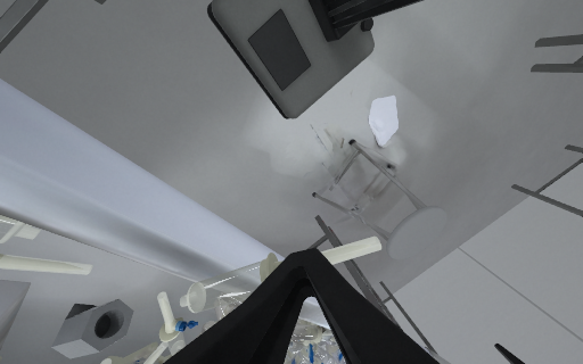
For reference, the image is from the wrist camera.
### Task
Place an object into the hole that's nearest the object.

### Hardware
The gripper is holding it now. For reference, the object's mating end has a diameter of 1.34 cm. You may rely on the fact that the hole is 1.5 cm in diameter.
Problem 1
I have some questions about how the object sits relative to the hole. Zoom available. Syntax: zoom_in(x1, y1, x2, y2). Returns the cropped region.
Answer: zoom_in(60, 64, 360, 364)
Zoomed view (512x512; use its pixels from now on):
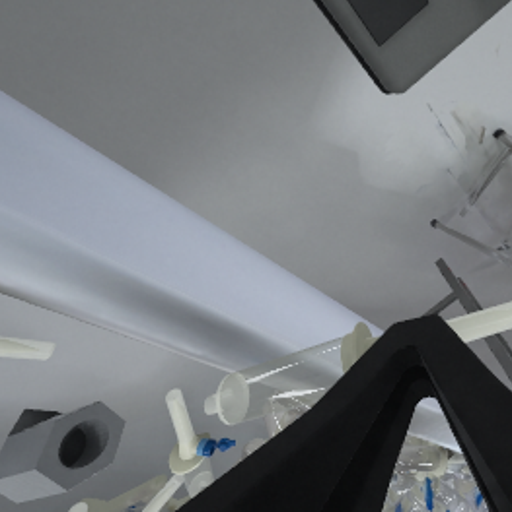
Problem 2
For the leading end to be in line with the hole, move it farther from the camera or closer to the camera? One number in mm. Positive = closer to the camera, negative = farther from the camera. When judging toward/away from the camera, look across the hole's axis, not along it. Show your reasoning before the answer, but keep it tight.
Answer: Leading end at (210, 405), hole at (85, 442)
Gap along the axis ≈ 75.4 mm
Pushed straight in, it lands at (63, 448)
Its miss has a component of 23.3 px closer to the camera
Scale that way ≈ 3.65 px/mm
Offset = 23.3 / 3.65 = 6.4 mm
So: -6.4
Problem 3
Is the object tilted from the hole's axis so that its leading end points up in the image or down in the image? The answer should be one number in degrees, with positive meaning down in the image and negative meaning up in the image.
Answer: 0
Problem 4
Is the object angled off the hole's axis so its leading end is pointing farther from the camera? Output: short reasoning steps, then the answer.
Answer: If it were straight, the object would be seen about 37° from end-on
It's seen about 52° from end-on
Its back end leans 52 - 37 = 15° farther from the camera, so its leading end points closer to the camera
So: No
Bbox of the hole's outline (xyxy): [58, 419, 109, 468]
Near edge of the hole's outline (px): (58, 450)
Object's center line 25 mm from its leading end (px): (290, 380)
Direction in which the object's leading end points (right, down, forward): [-0.94, 0.32, 0.08]
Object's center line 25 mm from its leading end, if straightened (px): (276, 385)
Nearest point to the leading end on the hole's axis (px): (229, 400)
